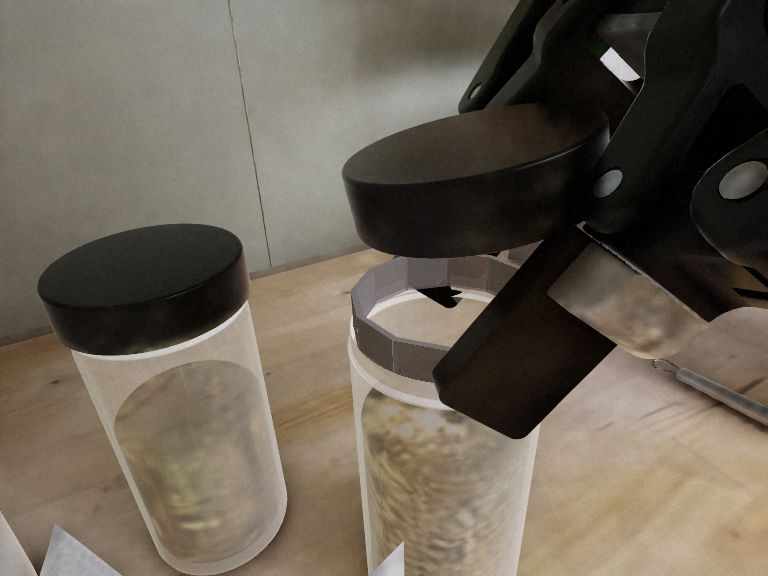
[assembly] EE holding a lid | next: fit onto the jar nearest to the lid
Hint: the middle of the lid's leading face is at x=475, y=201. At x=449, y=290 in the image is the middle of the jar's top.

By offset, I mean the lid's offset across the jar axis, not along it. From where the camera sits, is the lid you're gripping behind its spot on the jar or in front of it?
Behind

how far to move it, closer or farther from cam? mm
closer, 2.2 mm

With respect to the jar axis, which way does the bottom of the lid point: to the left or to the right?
right

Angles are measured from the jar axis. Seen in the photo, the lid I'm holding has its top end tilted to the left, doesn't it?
Yes

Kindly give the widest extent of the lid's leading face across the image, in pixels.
257 px

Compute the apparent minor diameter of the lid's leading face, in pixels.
91 px

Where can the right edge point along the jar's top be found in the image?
x=552, y=296

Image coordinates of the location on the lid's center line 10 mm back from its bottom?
x=468, y=154

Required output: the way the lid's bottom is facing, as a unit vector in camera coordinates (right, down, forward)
[0.23, 0.85, 0.47]

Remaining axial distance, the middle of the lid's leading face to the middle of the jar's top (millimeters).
20.2 mm

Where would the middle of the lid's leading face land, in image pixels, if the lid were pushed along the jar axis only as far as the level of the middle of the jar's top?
x=470, y=286

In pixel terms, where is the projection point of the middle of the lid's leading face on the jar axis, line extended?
x=452, y=204
